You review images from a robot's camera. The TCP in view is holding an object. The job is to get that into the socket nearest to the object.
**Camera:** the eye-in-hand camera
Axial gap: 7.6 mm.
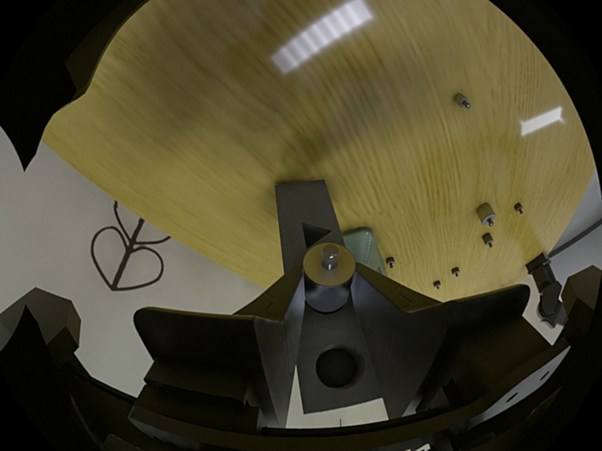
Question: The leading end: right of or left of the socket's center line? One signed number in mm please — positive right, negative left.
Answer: 0.0
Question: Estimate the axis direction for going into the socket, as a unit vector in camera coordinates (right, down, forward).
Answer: [0.03, 0.61, 0.79]
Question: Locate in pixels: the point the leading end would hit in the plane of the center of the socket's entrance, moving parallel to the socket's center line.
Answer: x=325, y=296
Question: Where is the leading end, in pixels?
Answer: x=326, y=291
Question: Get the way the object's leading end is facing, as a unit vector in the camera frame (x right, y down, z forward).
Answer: [0.04, 0.69, 0.72]
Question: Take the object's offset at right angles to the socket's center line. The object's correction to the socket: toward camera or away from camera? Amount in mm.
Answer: Away from camera, 2.2 mm.
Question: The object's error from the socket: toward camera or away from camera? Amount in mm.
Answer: Toward camera, 2.2 mm.
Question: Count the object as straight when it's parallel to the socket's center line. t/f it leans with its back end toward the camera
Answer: false
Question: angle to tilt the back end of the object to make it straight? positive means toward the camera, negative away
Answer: +5°
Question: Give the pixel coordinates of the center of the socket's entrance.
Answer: x=326, y=292
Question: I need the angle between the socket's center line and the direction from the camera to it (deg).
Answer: 21
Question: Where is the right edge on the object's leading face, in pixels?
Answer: x=348, y=294
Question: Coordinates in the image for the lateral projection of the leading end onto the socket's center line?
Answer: x=326, y=287
